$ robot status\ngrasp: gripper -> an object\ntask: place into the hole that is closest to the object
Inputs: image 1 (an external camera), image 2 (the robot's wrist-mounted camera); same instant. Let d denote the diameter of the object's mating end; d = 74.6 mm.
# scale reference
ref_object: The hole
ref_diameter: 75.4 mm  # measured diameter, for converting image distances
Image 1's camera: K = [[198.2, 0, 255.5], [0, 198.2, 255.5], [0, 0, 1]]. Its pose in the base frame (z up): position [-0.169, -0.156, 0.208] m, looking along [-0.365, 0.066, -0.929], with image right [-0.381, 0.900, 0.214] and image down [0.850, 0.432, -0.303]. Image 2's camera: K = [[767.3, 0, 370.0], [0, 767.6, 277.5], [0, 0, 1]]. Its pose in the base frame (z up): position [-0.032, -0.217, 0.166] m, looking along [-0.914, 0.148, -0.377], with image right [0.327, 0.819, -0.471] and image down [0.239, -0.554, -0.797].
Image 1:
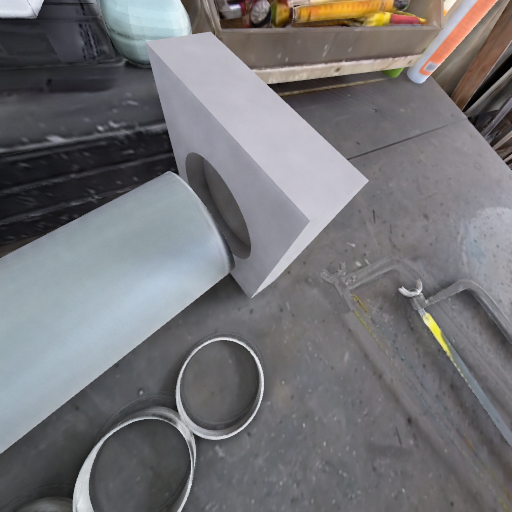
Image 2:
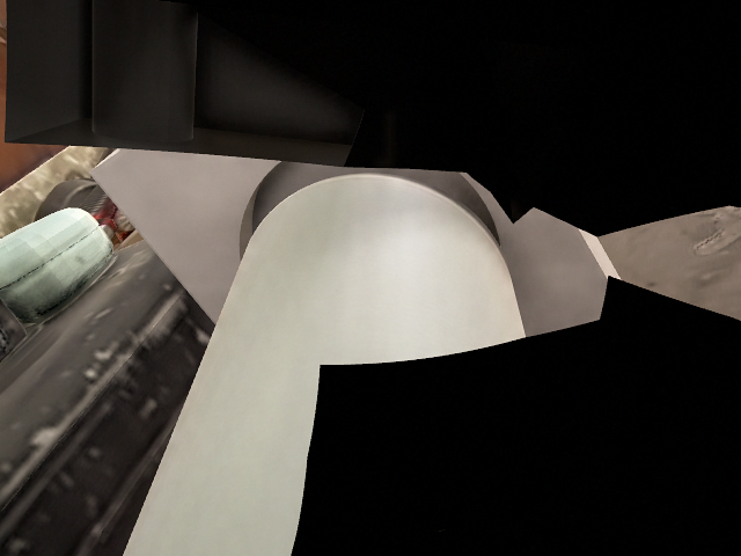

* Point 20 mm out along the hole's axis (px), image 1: (190, 226)
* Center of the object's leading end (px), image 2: (374, 300)
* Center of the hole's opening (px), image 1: (216, 212)
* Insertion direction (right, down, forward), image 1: [0.77, -0.53, 0.35]
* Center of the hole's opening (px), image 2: (368, 263)
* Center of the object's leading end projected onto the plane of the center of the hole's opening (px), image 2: (379, 278)
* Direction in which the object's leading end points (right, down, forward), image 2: [0.04, -0.48, 0.87]
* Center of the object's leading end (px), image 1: (201, 225)
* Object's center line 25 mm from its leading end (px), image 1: (169, 246)
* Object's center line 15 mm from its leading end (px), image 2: (372, 329)
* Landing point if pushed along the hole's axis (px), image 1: (216, 216)
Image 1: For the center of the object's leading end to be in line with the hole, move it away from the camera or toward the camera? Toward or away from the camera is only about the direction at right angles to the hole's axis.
Toward
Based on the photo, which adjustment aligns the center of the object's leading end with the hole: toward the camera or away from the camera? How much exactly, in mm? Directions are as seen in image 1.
Toward, 4.9 mm
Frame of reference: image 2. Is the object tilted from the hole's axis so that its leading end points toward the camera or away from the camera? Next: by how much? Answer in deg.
Away, 1 degree
